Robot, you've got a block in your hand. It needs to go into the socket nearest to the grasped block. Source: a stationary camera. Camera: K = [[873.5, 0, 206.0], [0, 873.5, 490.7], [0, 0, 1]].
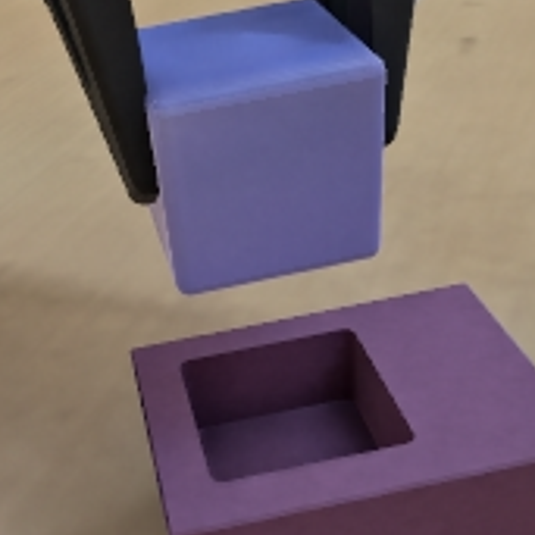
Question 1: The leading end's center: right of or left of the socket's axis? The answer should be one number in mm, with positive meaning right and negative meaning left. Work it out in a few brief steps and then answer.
Leading end at [256, 231], socket at [288, 398]
Gap along the axis ≈ 27.2 mm
Pushed straight in, it lands at [268, 381]
Its miss has a component of 18.8 px left
Scale that way ≈ 6.03 px/mm
Offset = 18.8 / 6.03 = 3.1 mm
=> -3.1

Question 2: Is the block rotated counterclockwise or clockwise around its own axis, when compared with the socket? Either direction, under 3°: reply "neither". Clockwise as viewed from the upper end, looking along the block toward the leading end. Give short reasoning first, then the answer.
Across its leading end, its midline runs from [162, 250] to [348, 212]
Matched to the socket, that would run from [161, 249] to [349, 213]
So it's rolled about 1° counterclockwise
=> neither

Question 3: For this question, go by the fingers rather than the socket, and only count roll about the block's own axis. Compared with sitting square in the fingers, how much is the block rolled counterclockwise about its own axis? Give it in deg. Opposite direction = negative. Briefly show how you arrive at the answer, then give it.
Across its leading end, its midline runs from [162, 250] to [348, 212]
Square in the fingers, that would run from [162, 250] to [348, 212]
So it's rolled about 0°
=> 0

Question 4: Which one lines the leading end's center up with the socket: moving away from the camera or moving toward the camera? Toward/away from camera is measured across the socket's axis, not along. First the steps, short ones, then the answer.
Leading end at [256, 231], socket at [288, 398]
Gap along the axis ≈ 27.2 mm
Pushed straight in, it lands at [268, 381]
Its miss has a component of 18.8 px away from the camera
Scale that way ≈ 3.58 px/mm
Offset = 18.8 / 3.58 = 5.3 mm
=> toward

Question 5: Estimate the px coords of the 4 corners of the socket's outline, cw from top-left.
[177, 362], [351, 327], [418, 441], [212, 484]

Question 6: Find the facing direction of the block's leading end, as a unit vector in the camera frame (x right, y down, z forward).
[0.11, 0.71, 0.69]
